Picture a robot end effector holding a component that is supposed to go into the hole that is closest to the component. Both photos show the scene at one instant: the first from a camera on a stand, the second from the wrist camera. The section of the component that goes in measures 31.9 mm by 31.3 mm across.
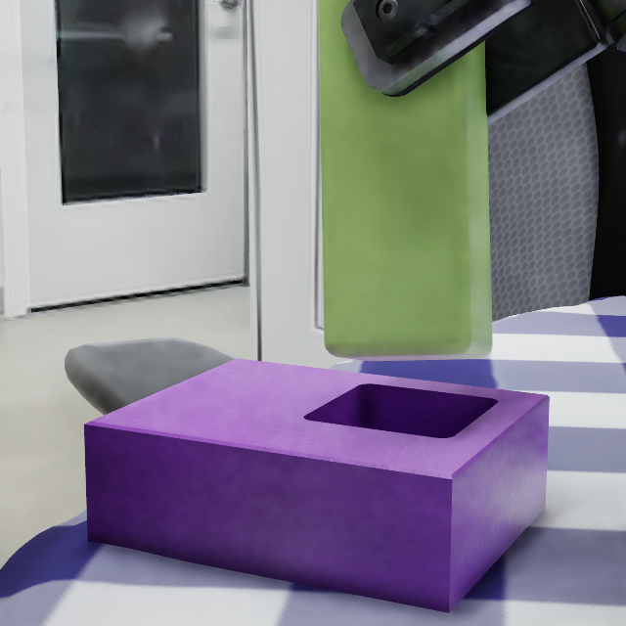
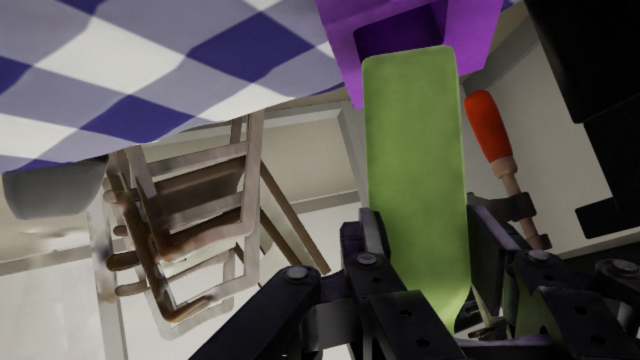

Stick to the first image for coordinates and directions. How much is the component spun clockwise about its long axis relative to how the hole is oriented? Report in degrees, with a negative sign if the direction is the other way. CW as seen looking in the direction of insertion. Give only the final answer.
-9
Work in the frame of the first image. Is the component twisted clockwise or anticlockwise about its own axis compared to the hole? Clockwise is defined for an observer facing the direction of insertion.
Anticlockwise
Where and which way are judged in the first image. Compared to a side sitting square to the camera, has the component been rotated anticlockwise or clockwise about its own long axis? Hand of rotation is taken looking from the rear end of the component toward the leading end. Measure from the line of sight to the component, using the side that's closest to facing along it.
Clockwise
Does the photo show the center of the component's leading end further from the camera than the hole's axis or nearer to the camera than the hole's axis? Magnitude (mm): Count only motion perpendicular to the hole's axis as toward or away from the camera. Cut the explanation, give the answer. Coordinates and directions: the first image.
Nearer, 1.1 mm
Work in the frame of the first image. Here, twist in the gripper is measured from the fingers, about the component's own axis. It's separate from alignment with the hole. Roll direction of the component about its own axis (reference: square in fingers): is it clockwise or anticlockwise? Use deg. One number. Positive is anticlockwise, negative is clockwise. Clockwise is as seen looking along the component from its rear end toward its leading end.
19
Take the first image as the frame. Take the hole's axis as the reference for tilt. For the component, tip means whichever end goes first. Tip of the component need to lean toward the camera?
No
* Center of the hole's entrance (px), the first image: (403,408)
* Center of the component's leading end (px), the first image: (411,358)
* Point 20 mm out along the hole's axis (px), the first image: (404,319)
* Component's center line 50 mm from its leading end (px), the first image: (406,129)
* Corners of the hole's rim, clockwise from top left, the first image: (298,419), (363,382), (502,399), (449,439)
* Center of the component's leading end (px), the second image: (411,62)
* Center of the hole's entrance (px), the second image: (401,37)
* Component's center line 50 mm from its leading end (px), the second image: (419,196)
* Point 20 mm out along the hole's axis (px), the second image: (417,84)
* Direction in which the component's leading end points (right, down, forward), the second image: [-0.04, -1.00, 0.09]
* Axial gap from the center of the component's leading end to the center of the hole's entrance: 11.7 mm
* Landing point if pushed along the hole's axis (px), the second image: (402,35)
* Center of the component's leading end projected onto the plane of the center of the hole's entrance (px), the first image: (410,410)
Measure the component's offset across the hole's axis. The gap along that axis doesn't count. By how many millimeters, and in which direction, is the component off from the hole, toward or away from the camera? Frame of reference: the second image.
1.8 mm toward the camera
